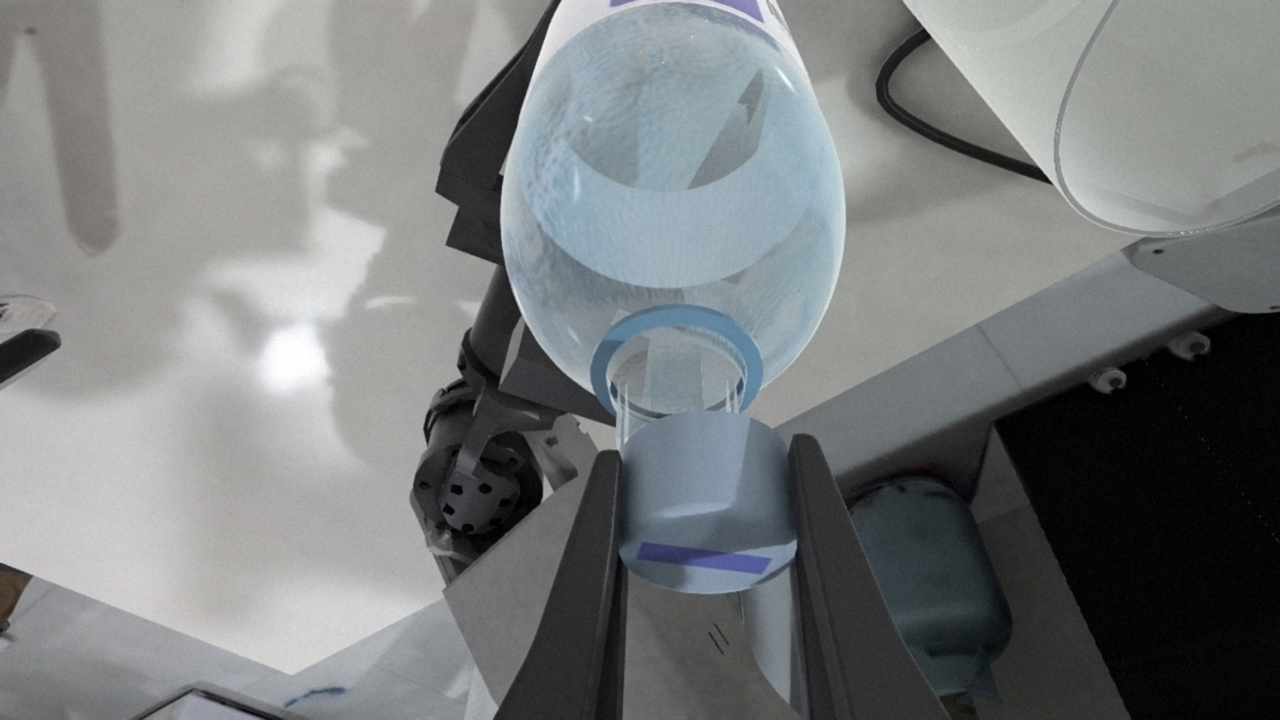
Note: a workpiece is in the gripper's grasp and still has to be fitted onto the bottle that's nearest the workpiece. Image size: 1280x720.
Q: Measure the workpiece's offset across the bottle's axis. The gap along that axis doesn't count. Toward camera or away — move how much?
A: 0.7 mm toward the camera.
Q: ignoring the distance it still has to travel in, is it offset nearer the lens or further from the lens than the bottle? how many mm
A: further from the lens, 0.7 mm
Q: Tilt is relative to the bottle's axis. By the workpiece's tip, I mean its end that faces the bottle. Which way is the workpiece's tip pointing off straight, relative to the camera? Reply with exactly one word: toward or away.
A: toward
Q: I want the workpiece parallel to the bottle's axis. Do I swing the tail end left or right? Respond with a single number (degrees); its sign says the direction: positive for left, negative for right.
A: -1
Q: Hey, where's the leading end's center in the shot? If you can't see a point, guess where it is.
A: (703, 463)
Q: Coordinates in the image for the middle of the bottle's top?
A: (678, 452)
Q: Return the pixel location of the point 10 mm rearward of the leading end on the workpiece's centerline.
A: (705, 514)
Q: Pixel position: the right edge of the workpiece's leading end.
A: (789, 461)
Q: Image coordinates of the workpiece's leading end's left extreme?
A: (620, 464)
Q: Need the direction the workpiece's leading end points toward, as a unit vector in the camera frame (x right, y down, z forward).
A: [0.03, -0.73, 0.68]
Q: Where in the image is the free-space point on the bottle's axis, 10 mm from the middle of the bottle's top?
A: (680, 500)
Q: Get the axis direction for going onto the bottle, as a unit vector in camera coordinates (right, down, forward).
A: [0.01, -0.67, 0.74]
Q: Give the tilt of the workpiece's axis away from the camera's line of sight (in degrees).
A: 55
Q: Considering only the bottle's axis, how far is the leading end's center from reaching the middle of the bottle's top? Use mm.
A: 2.0 mm
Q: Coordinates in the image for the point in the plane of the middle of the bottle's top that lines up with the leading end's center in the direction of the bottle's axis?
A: (703, 454)
